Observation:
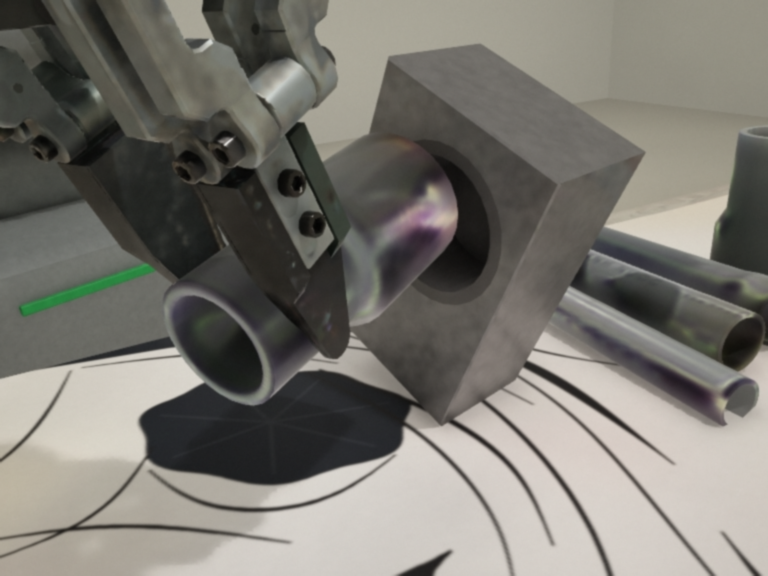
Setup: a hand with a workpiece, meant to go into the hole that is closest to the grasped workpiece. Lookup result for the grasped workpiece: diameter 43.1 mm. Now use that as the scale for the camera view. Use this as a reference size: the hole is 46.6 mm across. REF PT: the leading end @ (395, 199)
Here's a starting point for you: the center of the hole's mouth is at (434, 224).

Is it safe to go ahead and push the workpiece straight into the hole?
No. Tilt the workpiece's tail end 15 deg toward the top of the picture and 9 deg away from the viewer, pivoting on its leading end. Move the workpiece 12 mm toward the bottom of the picture and 5 mm away from the viewer. Then guide it straight in.
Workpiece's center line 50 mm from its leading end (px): (293, 282)
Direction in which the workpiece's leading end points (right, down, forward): [0.53, -0.51, 0.67]
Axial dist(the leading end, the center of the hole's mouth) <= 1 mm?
No
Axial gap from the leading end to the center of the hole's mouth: 17 mm
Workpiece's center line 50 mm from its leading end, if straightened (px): (256, 243)
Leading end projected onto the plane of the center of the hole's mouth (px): (433, 187)
